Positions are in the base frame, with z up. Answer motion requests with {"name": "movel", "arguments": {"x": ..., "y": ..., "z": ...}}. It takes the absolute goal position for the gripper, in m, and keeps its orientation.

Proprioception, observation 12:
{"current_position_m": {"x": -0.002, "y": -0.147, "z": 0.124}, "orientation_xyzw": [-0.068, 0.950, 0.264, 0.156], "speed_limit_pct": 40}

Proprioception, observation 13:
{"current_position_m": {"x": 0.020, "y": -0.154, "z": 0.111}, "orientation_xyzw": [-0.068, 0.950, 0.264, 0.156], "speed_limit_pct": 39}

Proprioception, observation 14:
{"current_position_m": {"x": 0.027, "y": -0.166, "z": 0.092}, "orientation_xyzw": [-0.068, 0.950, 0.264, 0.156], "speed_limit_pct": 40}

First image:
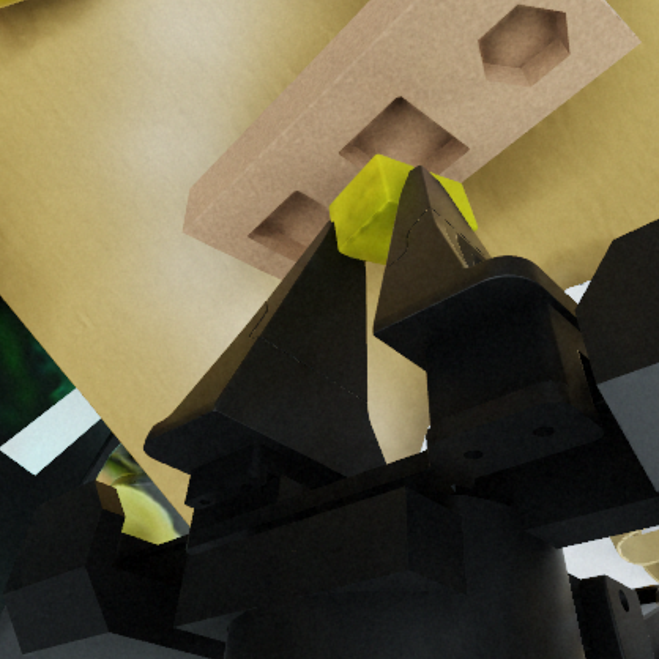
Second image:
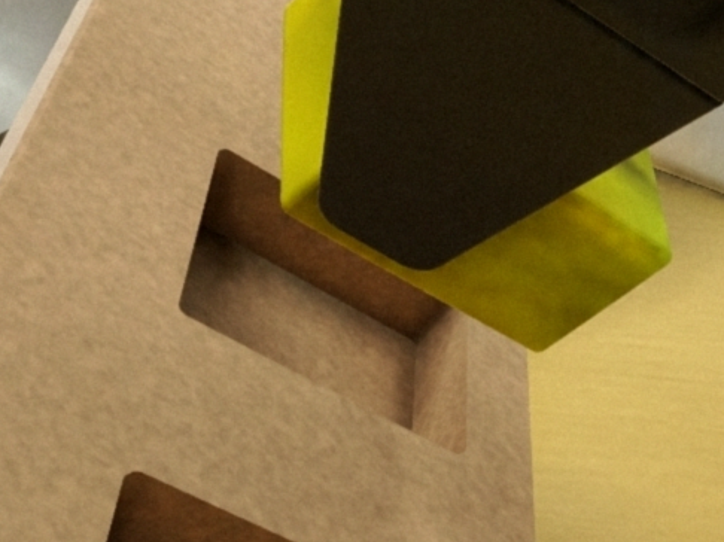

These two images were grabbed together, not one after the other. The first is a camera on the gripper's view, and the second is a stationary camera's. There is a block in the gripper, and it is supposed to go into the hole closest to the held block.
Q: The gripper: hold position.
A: {"name": "movel", "arguments": {"x": 0.027, "y": -0.166, "z": 0.092}}

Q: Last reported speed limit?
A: 40%

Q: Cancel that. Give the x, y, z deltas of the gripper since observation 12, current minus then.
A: {"x": 0.029, "y": -0.019, "z": -0.032}
